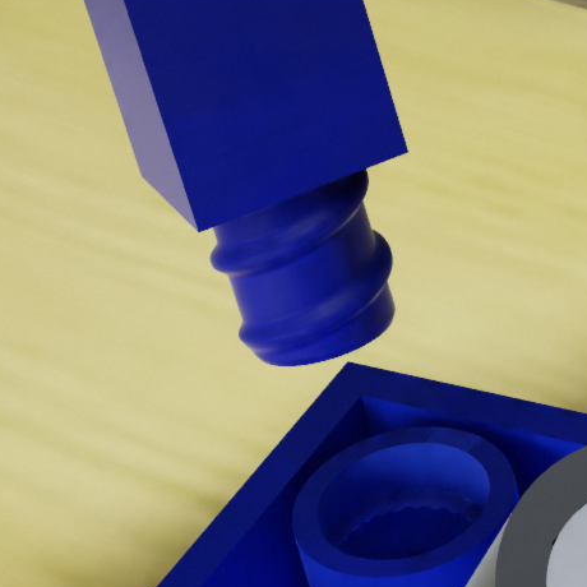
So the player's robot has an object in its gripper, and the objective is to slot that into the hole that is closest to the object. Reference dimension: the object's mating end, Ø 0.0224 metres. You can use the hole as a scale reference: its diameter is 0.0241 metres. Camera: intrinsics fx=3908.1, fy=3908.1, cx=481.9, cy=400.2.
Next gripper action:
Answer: Swing the object's tail end 15° toward the viewer, pivoting on its lower end. Shift the object 4.2 mm to the right and 2.2 mm toward the viewer. Then guide it straight in.
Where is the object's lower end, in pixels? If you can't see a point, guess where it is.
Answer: [324, 333]
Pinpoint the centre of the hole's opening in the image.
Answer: [402, 500]
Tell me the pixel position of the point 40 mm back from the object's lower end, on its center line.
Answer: [238, 60]
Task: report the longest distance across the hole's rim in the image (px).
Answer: 177 px
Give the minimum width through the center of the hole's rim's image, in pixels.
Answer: 111 px
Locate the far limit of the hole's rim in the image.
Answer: [387, 447]
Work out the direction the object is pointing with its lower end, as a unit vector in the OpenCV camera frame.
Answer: [0.26, 0.88, 0.39]
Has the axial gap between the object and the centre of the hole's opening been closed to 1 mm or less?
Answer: No
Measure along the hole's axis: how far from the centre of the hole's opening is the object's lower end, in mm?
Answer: 29.7 mm
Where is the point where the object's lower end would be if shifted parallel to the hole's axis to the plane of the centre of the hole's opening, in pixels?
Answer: [370, 499]
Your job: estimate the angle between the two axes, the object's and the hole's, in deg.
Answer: 15°
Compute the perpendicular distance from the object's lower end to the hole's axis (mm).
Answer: 4.8 mm
